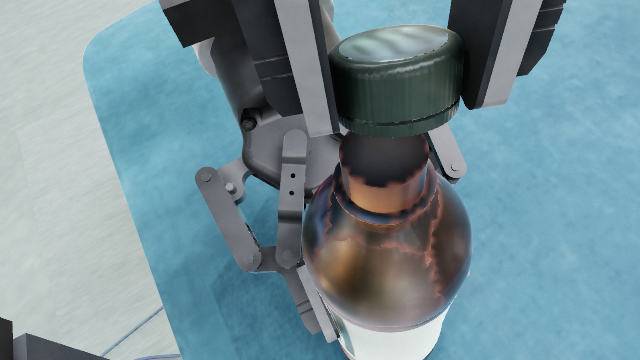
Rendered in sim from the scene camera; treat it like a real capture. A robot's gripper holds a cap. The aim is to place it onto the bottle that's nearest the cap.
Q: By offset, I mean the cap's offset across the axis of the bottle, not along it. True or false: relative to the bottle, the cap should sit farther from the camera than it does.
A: True

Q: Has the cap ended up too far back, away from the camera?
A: No

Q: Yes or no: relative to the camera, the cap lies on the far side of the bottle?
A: No

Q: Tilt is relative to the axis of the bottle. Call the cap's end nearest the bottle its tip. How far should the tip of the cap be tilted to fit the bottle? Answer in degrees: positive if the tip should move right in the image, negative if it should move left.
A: -3°

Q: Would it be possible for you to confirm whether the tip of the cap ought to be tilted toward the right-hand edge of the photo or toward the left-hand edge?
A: It ought to be tilted toward the left-hand edge.

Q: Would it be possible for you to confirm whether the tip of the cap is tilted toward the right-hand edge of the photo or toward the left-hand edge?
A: It is tilted toward the right-hand edge.

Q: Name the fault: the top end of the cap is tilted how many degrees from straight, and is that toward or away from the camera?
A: 20 degrees away from the camera

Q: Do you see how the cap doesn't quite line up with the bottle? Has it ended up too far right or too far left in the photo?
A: It's ended up too far right.

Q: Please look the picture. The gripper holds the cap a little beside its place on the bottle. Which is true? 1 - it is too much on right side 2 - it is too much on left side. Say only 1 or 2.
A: 1

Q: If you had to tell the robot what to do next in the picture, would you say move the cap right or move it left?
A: I'd say move it left.
